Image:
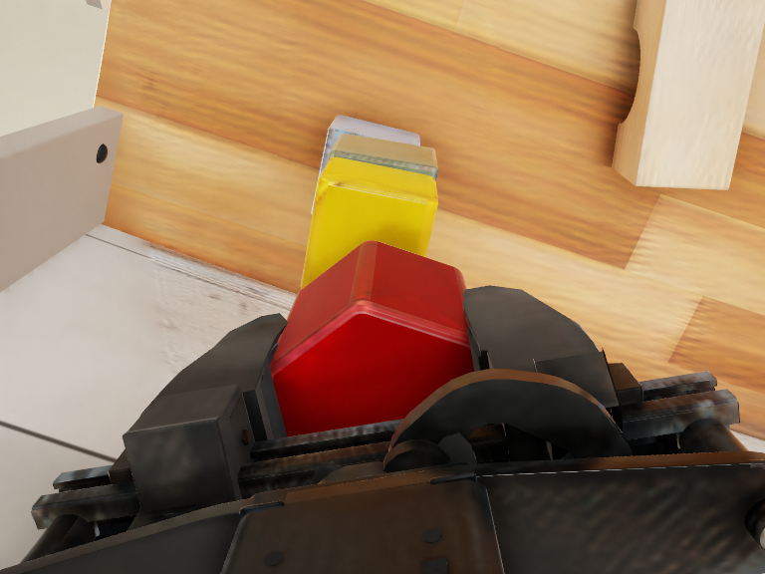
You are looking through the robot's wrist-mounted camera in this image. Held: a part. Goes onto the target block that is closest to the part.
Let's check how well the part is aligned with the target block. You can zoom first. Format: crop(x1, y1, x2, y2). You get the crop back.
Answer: crop(220, 150, 590, 520)
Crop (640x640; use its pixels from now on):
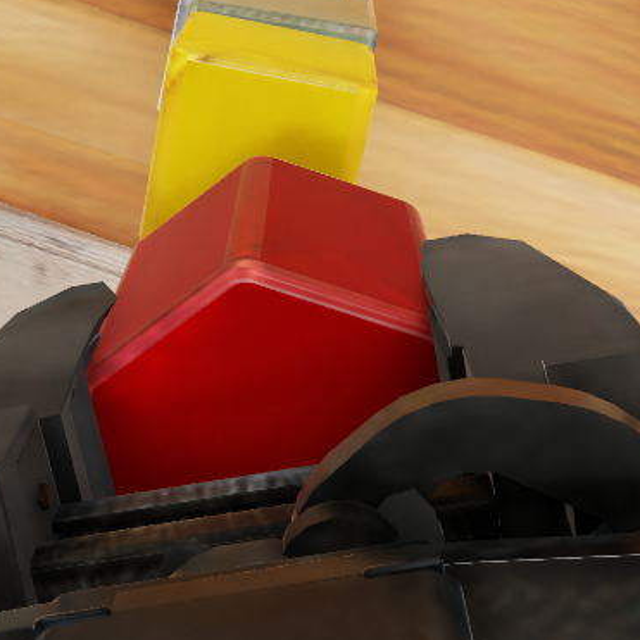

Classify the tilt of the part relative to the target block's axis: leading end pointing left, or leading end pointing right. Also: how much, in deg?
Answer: Left, 1°

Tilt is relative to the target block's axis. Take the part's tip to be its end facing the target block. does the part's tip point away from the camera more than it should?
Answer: yes

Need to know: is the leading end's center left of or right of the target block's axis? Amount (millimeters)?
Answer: Right, 7 mm

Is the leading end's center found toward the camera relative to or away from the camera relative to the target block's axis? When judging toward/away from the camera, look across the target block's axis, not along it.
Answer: Away

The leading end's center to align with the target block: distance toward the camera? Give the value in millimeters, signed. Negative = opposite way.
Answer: 12

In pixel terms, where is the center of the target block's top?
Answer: (254, 170)

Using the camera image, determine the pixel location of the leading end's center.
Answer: (287, 307)

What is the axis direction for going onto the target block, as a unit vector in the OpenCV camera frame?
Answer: [0.04, -0.36, 0.93]

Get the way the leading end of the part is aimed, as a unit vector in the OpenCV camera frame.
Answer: [0.03, -0.32, 0.95]

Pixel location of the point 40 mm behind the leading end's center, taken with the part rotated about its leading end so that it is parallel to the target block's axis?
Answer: (272, 472)

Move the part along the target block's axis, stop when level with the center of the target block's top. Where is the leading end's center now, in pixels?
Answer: (292, 257)
